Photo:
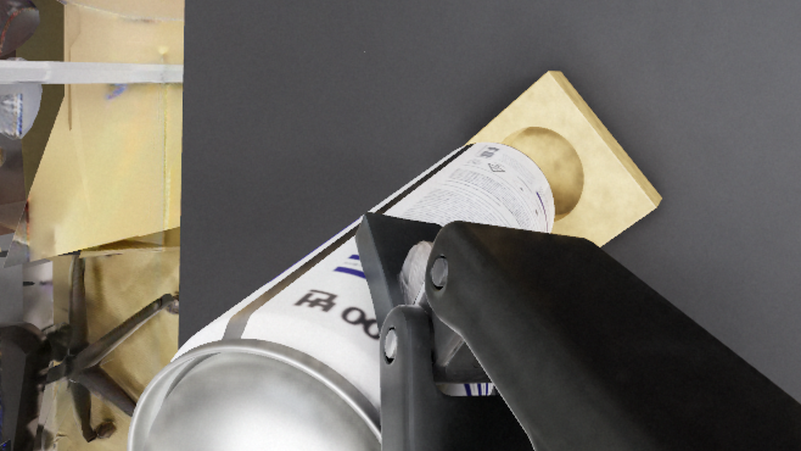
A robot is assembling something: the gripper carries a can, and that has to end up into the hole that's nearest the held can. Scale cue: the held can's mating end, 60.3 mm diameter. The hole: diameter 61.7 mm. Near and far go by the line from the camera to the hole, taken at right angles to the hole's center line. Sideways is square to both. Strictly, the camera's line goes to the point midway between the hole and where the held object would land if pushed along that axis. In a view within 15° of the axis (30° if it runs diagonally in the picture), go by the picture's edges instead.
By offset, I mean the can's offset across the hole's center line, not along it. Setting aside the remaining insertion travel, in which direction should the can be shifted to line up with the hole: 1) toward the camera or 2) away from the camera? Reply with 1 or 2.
2
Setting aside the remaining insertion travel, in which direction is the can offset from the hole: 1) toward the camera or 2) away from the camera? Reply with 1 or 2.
1
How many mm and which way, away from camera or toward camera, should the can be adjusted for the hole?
10.9 mm away from the camera.
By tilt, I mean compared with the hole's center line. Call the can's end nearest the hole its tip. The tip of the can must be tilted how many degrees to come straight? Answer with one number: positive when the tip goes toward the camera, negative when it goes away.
+6.8°
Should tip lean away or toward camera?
toward
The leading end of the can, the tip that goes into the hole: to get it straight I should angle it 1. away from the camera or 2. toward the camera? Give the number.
2
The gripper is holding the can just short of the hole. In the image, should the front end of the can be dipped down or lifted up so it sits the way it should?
down
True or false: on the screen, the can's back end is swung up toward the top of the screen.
False
